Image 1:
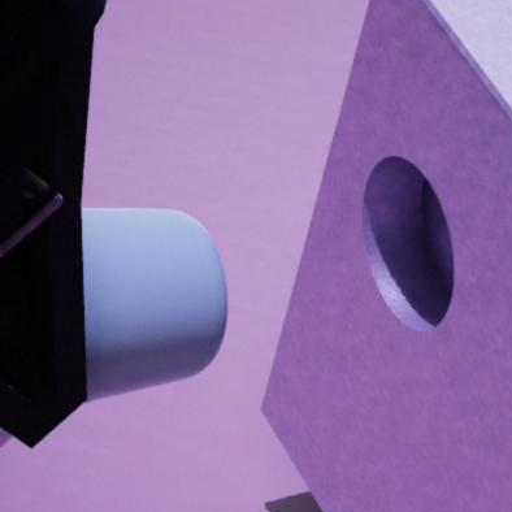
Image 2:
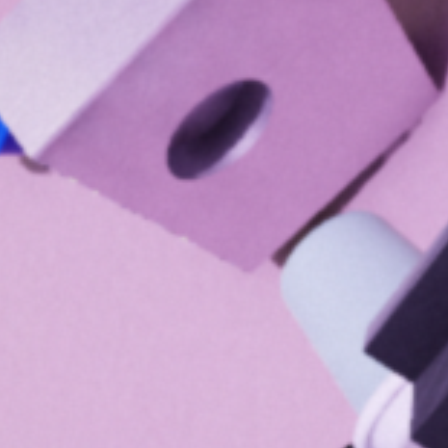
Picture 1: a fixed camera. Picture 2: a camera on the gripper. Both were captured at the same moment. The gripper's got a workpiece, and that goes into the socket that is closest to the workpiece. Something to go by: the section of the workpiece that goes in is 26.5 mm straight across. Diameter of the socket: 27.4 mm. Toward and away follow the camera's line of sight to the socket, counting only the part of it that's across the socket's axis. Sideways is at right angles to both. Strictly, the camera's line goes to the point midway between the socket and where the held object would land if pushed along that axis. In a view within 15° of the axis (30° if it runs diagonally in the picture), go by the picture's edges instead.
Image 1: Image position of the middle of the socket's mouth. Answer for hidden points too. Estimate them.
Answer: (407, 244)
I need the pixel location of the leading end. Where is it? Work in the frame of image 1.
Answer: (187, 292)
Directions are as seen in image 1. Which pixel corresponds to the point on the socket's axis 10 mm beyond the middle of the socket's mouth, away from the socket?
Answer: (350, 256)
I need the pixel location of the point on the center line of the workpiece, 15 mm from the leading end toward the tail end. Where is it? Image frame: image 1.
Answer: (98, 302)
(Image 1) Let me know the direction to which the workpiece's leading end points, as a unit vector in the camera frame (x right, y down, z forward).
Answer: [0.80, -0.09, 0.59]
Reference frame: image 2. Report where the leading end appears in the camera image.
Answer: (329, 255)
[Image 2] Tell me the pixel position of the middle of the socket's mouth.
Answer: (220, 131)
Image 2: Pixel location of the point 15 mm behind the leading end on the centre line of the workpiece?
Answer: (375, 307)
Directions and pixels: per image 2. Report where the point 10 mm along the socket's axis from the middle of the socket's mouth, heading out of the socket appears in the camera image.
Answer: (247, 162)
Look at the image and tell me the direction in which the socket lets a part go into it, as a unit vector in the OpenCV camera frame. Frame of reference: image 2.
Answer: [-0.55, -0.72, 0.42]
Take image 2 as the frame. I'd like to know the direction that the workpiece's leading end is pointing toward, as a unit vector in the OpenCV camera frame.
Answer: [-0.49, -0.67, 0.56]
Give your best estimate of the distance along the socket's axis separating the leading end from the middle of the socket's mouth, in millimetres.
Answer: 37.7 mm
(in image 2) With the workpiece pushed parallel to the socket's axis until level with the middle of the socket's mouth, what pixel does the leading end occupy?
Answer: (221, 130)
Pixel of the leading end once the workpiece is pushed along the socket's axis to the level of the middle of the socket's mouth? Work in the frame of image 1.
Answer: (408, 244)
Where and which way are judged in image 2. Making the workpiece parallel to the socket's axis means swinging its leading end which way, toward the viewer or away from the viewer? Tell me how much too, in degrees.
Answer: Toward, 9°
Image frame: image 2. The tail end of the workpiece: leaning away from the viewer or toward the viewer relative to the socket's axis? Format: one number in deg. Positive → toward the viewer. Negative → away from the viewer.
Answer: 9
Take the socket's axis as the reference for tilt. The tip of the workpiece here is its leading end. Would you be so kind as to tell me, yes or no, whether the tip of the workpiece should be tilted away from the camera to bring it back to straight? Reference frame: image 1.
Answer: No
